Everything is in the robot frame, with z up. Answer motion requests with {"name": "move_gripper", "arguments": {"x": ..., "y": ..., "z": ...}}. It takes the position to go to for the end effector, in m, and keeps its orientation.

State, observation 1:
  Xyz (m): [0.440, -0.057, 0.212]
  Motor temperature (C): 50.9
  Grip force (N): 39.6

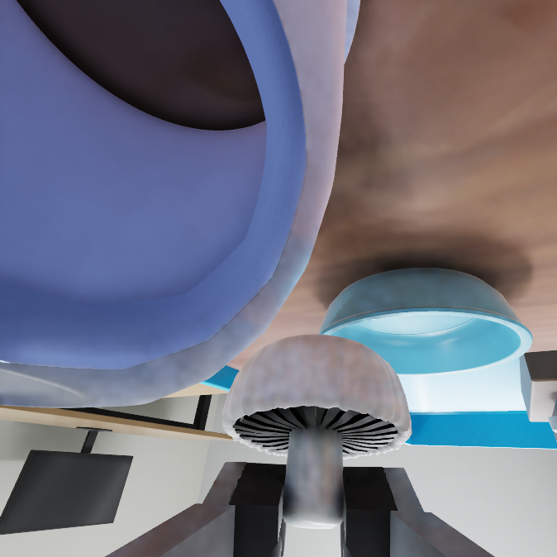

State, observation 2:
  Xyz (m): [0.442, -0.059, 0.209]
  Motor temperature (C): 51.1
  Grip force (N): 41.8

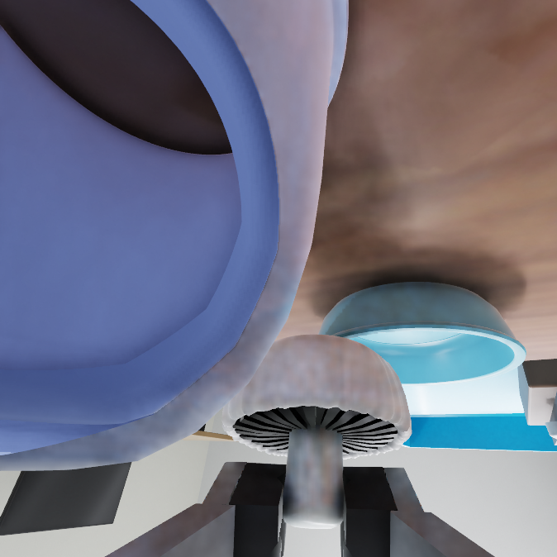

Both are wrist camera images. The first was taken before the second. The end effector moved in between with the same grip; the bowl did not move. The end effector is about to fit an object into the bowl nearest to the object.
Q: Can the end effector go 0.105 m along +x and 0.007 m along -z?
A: {"name": "move_gripper", "arguments": {"x": 0.547, "y": -0.059, "z": 0.202}}
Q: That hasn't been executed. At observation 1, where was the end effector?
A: [0.440, -0.057, 0.212]
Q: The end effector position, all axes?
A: [0.442, -0.059, 0.209]
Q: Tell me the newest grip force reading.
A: 41.8 N
